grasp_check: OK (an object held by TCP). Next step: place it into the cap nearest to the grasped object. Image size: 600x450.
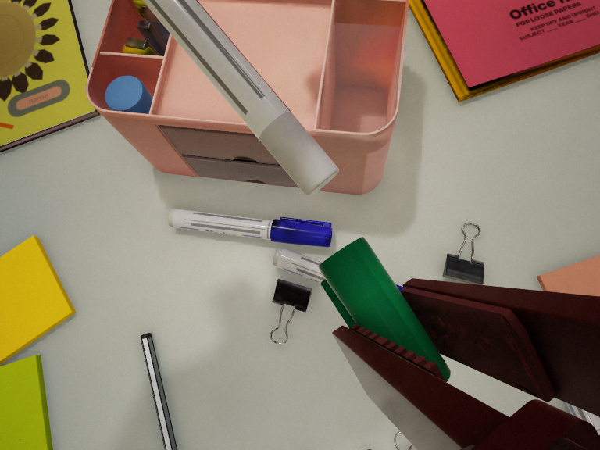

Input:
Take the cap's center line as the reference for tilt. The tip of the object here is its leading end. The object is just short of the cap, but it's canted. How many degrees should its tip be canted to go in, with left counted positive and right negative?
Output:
+6°
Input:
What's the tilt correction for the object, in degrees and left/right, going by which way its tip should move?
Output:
6° left
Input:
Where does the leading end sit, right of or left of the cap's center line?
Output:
right
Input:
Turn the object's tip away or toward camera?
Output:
toward
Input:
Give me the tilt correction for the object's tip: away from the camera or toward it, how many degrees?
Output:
Toward the camera, 8°
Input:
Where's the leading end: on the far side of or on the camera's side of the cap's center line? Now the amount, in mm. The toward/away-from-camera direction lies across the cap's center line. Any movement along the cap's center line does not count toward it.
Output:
Can't tell exactly from this view: somewhere between 2.0 mm to the camera's side and 12.0 mm to the far side. I'd look again from closer, or from another side.
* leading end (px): (324, 184)
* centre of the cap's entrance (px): (340, 252)
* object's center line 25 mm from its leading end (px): (273, 124)
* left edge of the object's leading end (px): (307, 197)
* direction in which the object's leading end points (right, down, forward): [0.64, 0.77, -0.05]
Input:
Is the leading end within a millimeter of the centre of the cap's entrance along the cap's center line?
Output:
no
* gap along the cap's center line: 21.2 mm
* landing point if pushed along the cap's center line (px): (362, 239)
